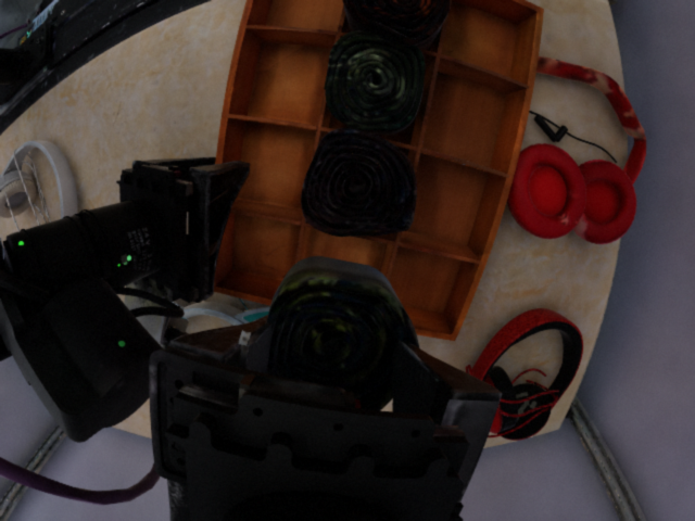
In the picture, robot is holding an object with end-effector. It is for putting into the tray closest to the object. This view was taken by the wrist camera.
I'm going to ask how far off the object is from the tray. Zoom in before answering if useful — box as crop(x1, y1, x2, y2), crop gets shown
crop(210, 160, 500, 450)
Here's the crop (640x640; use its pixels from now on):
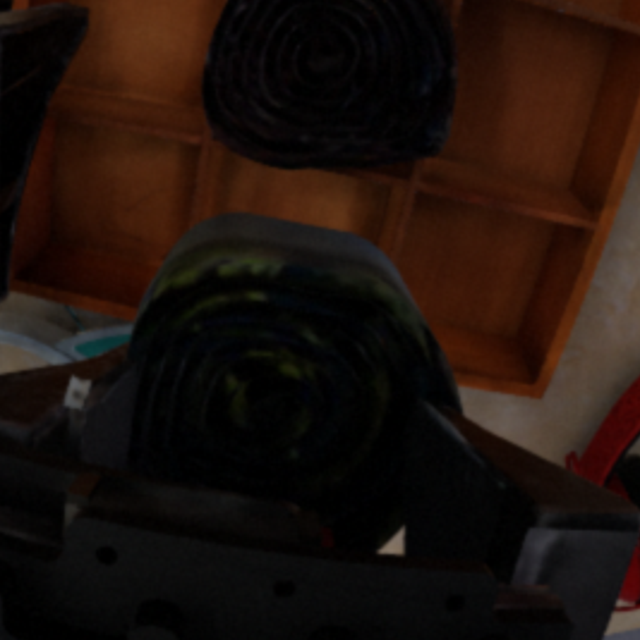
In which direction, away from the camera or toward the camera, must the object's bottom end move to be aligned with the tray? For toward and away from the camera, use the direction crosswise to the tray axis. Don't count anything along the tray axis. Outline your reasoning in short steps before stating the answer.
Leading end at [278, 342], tray at [290, 258]
Gap along the axis ≈ 74.5 mm
Pushed straight in, it lands at [294, 247]
Its miss has a component of 11.1 px toward the camera
Scale that way ≈ 2.17 px/mm
Offset = 11.1 / 2.17 = 5.1 mm
Final answer: away
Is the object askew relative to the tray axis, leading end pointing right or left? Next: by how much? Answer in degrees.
left, 3°
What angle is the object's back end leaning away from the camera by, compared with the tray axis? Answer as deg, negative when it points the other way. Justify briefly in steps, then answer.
If it were straight, the object would be seen about 32° from end-on
It's seen about 21° from end-on
Its back end leans 32 - 21 = 11° toward the camera, so its leading end points away from the camera
Final answer: -11
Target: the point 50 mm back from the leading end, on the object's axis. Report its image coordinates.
[276, 414]
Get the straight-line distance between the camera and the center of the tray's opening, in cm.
28.5 cm
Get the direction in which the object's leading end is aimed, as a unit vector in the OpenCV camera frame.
[-0.03, -0.20, 0.98]
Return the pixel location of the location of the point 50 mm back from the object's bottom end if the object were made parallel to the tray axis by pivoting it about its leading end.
[260, 443]
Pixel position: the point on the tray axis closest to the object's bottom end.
[272, 354]
